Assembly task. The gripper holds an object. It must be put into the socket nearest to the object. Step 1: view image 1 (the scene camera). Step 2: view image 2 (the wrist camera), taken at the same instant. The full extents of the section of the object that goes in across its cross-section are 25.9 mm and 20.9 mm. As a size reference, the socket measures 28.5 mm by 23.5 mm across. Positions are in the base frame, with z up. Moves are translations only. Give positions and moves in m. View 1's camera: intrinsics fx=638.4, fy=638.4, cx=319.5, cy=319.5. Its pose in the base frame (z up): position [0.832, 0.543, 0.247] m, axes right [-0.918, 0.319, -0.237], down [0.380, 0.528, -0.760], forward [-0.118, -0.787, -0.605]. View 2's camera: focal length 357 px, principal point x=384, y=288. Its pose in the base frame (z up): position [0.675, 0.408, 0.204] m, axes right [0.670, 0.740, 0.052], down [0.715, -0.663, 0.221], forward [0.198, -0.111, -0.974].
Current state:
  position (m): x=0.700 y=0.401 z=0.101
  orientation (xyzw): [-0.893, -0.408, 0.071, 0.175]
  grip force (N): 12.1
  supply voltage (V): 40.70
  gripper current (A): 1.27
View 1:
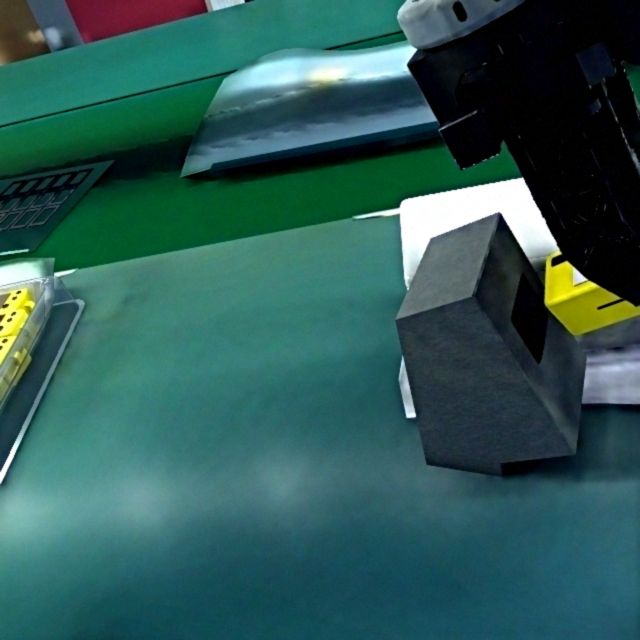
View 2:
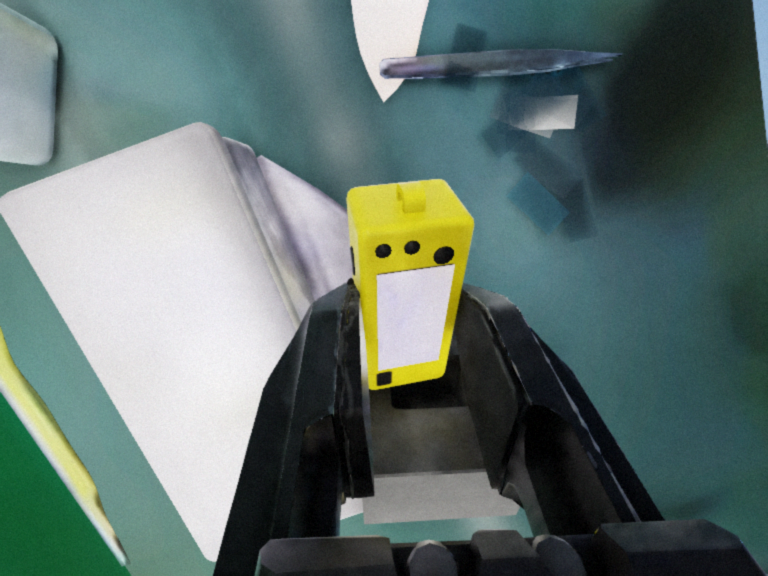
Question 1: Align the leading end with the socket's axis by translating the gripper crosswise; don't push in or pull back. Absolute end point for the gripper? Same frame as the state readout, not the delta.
x=0.708 y=0.409 z=0.103
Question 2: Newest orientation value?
[-0.893, -0.408, 0.071, 0.175]
